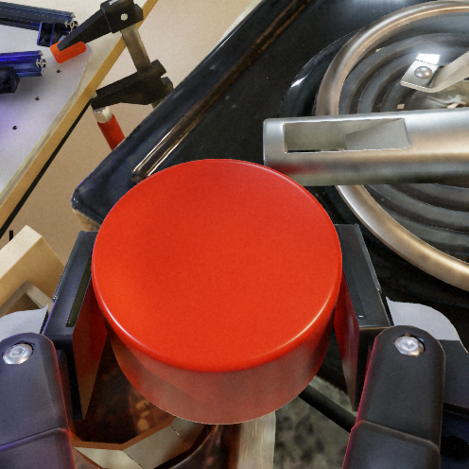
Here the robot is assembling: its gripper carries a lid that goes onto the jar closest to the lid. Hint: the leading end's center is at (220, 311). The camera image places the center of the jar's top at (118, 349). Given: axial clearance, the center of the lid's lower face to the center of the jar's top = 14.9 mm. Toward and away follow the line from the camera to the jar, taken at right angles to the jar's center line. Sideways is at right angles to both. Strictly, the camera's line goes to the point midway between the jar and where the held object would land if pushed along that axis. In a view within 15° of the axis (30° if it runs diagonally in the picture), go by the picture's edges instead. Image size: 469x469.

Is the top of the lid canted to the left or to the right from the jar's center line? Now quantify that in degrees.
9 deg right

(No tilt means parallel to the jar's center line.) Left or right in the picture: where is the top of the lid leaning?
Right

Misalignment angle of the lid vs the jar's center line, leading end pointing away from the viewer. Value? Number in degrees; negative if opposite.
0
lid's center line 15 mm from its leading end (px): (218, 280)
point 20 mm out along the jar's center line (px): (96, 320)
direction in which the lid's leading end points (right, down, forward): [0.01, 0.73, 0.68]
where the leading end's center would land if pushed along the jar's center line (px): (229, 333)
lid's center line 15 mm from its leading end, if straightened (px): (210, 285)
